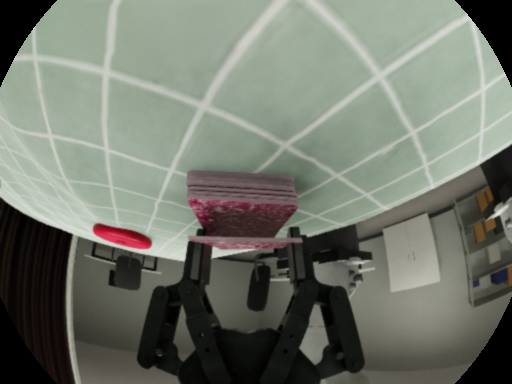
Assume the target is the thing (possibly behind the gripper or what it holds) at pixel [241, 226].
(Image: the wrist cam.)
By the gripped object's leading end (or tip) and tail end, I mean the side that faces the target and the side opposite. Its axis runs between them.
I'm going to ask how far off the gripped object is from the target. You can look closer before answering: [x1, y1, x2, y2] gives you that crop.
[180, 90, 440, 350]
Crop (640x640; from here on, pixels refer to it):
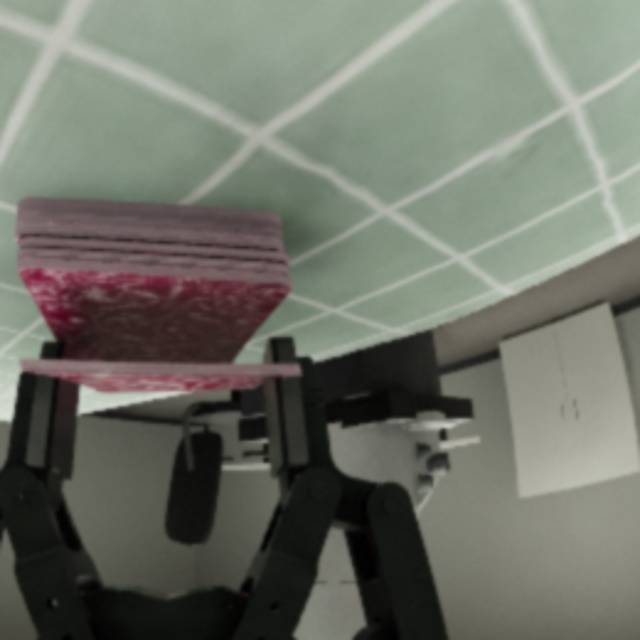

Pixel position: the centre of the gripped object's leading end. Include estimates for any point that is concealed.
[168, 373]

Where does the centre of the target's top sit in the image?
[150, 337]

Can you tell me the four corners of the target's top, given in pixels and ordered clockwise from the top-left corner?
[10, 264], [299, 278], [225, 372], [69, 366]

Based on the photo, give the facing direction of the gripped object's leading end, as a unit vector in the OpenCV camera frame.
[-0.01, -0.94, 0.33]

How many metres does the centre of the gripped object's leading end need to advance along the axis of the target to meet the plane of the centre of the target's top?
0.0098 m

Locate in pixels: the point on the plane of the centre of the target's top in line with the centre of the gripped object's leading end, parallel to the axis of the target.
[168, 341]

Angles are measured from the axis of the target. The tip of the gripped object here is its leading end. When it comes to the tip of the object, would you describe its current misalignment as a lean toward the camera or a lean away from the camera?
Toward

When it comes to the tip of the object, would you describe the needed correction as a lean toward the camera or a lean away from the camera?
Away

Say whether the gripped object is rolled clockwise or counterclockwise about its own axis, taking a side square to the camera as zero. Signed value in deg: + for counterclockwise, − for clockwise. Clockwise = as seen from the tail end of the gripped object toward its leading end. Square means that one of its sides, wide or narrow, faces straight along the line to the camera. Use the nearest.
4

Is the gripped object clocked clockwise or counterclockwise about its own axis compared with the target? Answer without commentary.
Counterclockwise

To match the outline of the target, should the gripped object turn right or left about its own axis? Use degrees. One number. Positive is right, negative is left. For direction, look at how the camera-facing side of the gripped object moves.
7

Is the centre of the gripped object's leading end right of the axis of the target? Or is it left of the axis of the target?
Right

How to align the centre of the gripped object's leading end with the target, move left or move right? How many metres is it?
0.0054 m left

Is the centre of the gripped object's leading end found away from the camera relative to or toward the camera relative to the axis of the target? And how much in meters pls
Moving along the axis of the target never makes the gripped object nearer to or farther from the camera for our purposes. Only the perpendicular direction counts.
Hard to tell from this view: somewhere between 0.0050 m toward and 0.0060 m away. A closer look or another angle would help.
